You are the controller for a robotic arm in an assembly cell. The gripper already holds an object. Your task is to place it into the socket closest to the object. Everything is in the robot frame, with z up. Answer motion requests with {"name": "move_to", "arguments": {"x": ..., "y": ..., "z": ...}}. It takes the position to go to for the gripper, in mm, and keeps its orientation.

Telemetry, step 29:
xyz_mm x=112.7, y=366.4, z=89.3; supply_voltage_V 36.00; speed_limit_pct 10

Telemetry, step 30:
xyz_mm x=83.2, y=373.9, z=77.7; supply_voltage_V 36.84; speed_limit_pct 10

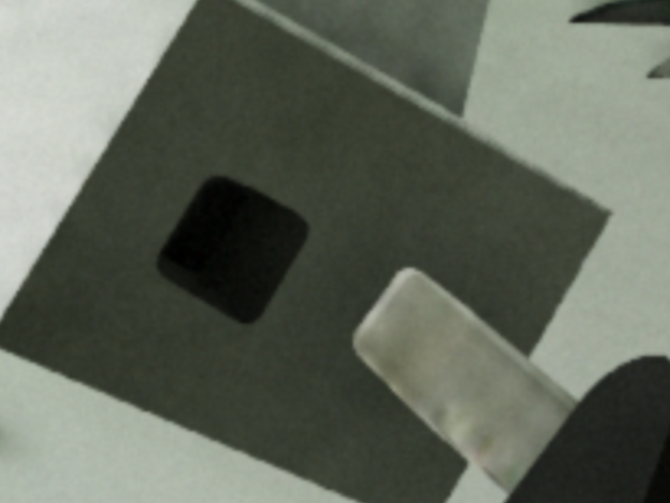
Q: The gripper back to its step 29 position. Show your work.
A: Now at x=83.2, y=373.9, z=77.7
Move by x=29.5, y=-7.5, z=11.6
x: 83.2 + 29.5 = 112.7
y: 373.9 - 7.5 = 366.4
z: 77.7 + 11.6 = 89.3
=> {"name": "move_to", "arguments": {"x": 112.7, "y": 366.4, "z": 89.3}}
